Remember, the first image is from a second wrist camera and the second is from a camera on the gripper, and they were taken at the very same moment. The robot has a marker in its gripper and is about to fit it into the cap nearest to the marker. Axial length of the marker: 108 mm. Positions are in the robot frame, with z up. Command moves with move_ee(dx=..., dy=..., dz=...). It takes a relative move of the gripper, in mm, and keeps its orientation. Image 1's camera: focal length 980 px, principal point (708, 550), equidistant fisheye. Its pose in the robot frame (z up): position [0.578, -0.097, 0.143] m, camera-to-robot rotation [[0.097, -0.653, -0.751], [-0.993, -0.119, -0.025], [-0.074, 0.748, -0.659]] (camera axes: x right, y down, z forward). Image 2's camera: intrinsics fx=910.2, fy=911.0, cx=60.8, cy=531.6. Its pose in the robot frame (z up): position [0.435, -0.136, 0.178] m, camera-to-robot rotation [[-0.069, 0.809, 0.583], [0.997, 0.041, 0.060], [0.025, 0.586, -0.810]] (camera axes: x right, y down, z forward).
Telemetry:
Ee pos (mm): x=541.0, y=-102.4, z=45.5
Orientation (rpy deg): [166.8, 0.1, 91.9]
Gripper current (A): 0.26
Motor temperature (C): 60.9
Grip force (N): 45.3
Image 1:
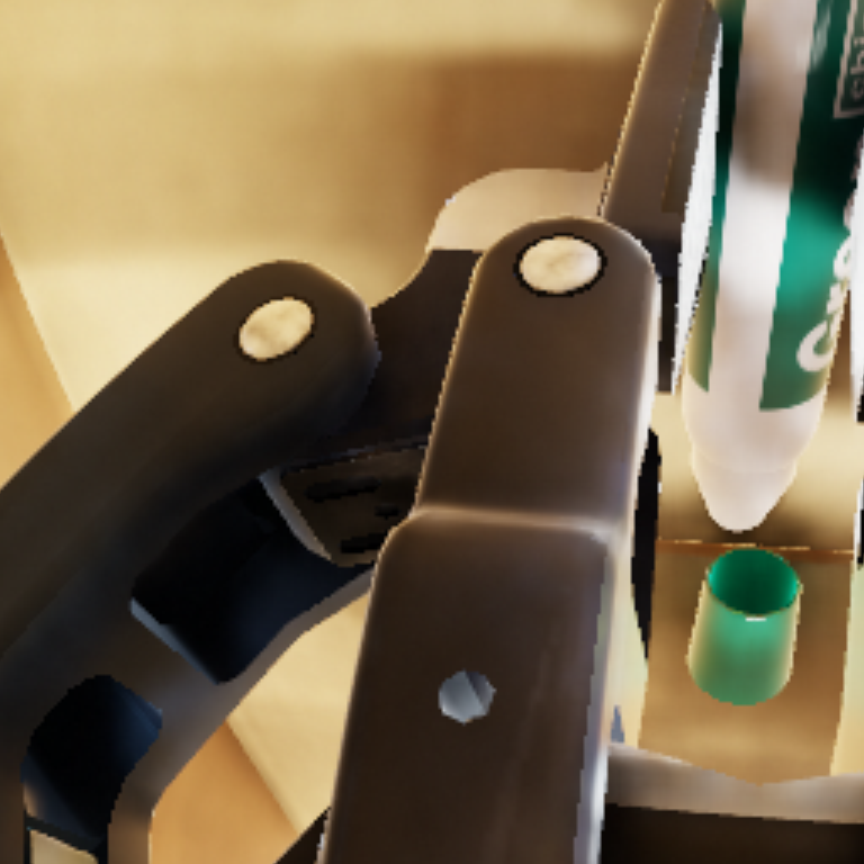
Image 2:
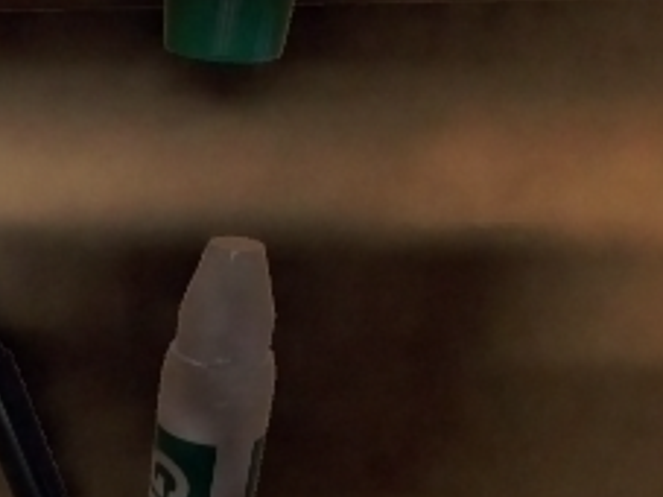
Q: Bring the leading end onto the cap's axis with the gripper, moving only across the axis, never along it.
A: move_ee(dx=-0.2, dy=-4.6, dz=-8.0)
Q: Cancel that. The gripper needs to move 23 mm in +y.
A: move_ee(dx=0.0, dy=23.0, dz=0.0)
